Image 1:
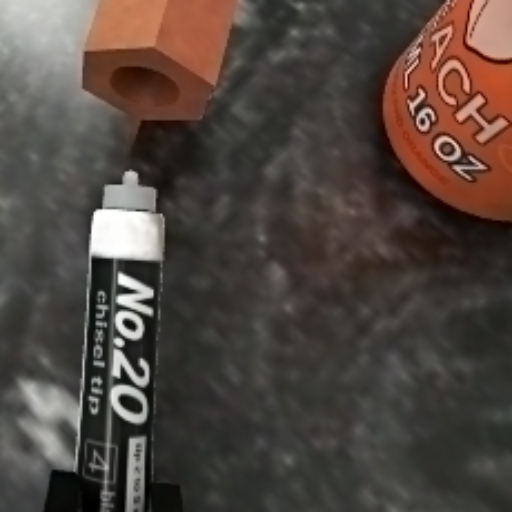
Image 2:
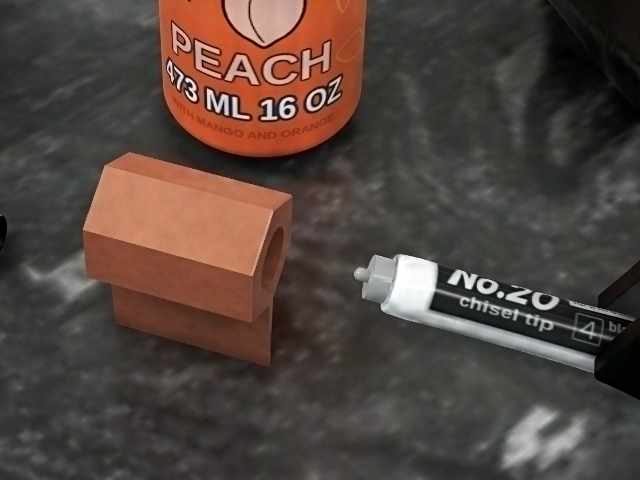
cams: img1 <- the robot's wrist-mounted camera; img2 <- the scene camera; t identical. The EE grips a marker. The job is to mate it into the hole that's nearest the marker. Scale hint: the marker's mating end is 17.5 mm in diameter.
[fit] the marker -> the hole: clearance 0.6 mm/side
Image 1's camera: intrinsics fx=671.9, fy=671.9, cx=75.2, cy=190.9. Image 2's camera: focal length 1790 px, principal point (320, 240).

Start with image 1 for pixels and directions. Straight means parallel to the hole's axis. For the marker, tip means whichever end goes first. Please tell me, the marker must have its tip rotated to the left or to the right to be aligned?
To the right.

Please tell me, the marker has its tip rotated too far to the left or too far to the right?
Too far to the left.

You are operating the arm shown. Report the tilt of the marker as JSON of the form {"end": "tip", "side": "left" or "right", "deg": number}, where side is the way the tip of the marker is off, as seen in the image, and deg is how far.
{"end": "tip", "side": "left", "deg": 13}

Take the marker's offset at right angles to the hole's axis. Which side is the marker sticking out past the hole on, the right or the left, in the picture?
right

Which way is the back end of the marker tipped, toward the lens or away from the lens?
Away from the lens
